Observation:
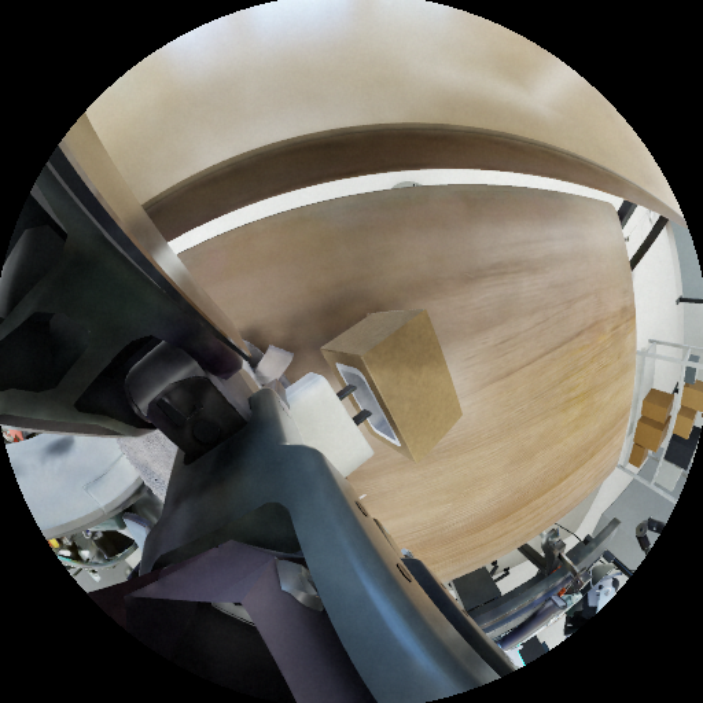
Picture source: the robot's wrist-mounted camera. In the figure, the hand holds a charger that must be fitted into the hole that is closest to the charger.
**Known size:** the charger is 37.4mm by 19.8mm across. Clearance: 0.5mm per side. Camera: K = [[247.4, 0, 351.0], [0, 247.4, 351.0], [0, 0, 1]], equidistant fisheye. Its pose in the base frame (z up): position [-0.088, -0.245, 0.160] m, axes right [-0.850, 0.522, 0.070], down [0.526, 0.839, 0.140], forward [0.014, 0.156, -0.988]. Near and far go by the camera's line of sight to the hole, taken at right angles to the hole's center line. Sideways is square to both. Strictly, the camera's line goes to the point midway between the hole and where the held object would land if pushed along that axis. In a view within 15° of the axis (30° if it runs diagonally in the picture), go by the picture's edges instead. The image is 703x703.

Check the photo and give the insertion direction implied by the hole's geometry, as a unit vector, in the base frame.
[-0.93, 0.00, -0.37]
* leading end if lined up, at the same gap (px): (360, 412)
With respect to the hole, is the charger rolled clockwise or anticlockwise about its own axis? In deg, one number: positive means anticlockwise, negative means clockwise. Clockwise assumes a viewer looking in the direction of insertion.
5
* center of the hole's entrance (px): (368, 406)
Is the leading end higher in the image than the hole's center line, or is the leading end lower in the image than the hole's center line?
higher
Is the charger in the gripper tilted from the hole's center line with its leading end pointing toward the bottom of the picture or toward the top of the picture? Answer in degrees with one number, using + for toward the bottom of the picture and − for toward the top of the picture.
0
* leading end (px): (361, 398)
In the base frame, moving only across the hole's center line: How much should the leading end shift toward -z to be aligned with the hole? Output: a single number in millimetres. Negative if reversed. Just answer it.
11.8
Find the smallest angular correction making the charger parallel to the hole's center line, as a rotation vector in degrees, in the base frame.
[0, -1, 0]
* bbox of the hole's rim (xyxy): [339, 368, 397, 442]
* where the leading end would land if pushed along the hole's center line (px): (370, 391)
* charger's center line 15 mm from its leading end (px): (330, 422)
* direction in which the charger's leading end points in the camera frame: [0.77, -0.54, 0.34]
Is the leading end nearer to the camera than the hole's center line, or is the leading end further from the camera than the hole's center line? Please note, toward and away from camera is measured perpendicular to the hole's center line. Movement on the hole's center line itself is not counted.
nearer
